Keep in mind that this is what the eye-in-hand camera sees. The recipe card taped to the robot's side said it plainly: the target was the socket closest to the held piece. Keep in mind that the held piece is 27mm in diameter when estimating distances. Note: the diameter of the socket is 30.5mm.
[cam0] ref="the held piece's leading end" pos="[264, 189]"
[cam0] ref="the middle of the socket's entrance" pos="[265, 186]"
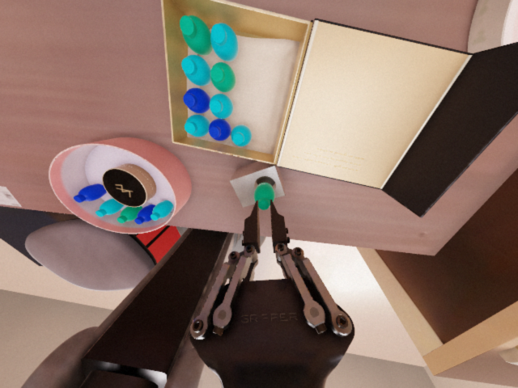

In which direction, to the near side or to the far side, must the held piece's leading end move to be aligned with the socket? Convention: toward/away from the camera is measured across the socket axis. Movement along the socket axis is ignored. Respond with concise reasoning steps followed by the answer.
Leading end at [264, 189], socket at [265, 186]
Gap along the axis ≈ 1.9 mm
Pushed straight in, it lands at [264, 189]
Its miss has a component of 2.6 px to the far side
Scale that way ≈ 0.64 px/mm
Offset = 2.6 / 0.64 = 4.1 mm
Answer: near side
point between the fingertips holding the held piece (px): [263, 200]
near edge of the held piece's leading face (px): [265, 182]
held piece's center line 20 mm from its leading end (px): [264, 196]
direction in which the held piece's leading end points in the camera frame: [0.06, -0.47, 0.88]
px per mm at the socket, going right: 0.7
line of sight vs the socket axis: 26 degrees
